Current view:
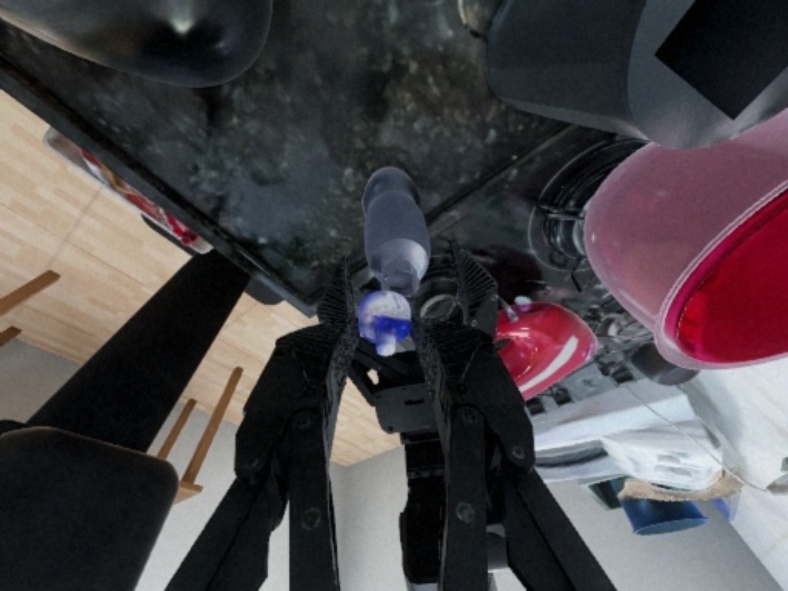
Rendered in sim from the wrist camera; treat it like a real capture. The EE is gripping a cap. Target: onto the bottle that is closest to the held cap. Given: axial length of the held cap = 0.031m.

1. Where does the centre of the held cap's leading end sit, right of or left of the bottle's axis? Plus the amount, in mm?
Left, 11 mm

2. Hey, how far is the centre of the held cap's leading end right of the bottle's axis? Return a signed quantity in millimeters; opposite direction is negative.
-11

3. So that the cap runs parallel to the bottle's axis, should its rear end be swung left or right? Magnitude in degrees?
Right, 1°

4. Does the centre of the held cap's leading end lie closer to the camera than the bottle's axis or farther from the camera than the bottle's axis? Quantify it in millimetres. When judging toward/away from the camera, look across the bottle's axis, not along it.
Farther, 4 mm
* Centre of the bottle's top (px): (399, 285)
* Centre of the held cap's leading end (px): (384, 310)
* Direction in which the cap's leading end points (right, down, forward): [-0.04, -0.61, 0.79]
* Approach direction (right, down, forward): [-0.06, -0.63, 0.78]
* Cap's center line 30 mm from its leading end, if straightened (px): (386, 349)
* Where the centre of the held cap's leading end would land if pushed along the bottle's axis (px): (383, 291)
